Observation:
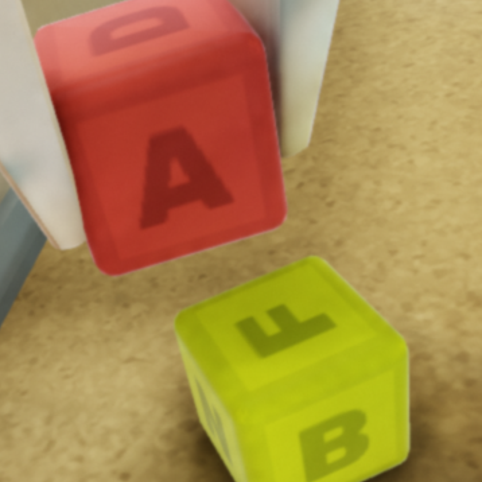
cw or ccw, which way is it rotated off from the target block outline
cw
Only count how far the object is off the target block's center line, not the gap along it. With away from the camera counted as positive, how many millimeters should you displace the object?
-15.6 mm
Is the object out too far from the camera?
Yes
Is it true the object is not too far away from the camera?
No
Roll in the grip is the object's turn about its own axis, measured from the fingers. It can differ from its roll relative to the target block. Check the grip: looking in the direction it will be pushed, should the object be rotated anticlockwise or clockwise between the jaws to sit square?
It should be rotated anticlockwise between the jaws.
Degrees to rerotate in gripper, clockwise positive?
-11°
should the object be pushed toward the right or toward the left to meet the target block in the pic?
toward the right
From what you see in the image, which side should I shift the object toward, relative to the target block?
The right
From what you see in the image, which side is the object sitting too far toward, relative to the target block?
The left
